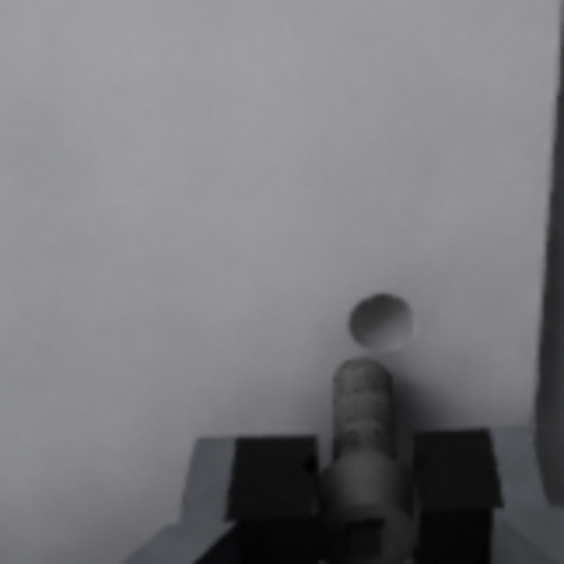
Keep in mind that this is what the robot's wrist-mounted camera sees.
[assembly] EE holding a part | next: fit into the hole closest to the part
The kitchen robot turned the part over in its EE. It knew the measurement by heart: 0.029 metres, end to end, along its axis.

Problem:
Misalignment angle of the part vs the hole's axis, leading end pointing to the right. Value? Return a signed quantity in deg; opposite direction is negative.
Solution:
1

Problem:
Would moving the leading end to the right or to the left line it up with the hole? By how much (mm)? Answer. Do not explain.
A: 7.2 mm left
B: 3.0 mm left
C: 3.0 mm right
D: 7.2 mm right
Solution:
C

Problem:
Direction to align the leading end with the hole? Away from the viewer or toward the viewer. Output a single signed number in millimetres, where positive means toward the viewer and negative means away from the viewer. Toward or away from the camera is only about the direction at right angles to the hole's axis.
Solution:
7.6

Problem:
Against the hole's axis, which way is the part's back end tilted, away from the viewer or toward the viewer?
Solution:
away

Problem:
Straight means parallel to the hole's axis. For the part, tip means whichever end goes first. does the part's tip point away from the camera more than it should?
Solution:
no

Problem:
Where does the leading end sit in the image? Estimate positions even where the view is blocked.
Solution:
(363, 378)

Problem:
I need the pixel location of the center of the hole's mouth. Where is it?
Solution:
(382, 324)

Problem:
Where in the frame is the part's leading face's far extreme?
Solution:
(364, 401)

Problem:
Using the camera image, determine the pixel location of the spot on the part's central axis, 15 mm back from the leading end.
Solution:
(364, 457)

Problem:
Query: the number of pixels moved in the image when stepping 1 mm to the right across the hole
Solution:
7.3

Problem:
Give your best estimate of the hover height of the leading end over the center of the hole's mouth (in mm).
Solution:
1.8

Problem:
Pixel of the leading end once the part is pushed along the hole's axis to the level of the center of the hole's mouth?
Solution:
(362, 371)

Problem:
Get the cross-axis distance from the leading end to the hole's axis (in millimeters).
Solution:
8.2
